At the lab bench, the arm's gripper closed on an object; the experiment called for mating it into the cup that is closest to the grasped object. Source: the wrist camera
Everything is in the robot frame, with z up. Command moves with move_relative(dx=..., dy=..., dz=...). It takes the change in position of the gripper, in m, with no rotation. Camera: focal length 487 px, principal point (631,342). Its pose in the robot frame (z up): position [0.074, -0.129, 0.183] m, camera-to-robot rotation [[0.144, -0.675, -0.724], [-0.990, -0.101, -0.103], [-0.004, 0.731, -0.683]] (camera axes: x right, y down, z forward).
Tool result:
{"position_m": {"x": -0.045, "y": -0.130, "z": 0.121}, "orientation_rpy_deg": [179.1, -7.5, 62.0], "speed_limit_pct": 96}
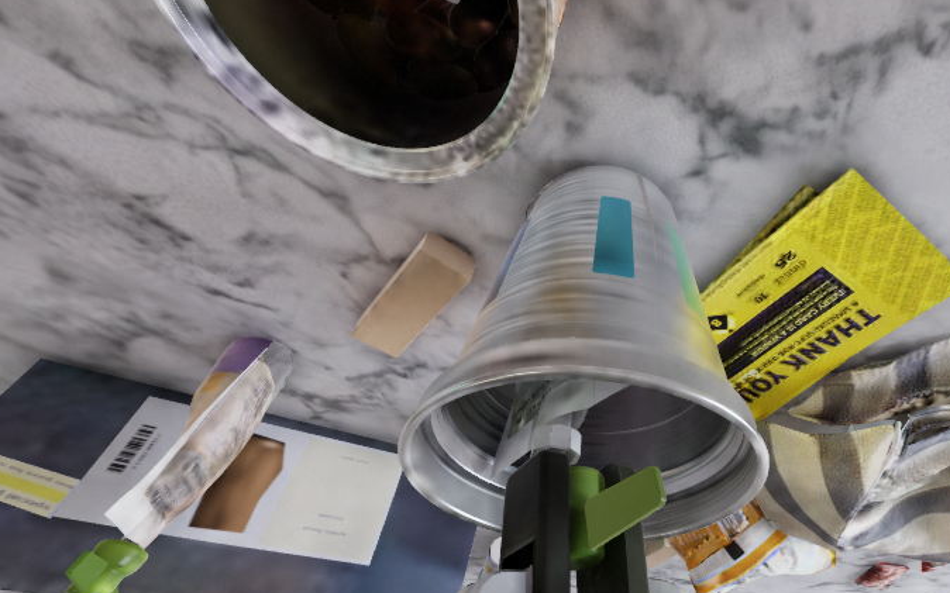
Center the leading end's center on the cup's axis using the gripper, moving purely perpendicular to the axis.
move_relative(dx=-0.006, dy=-0.005, dz=0.000)

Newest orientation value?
[179.1, -7.5, 62.0]
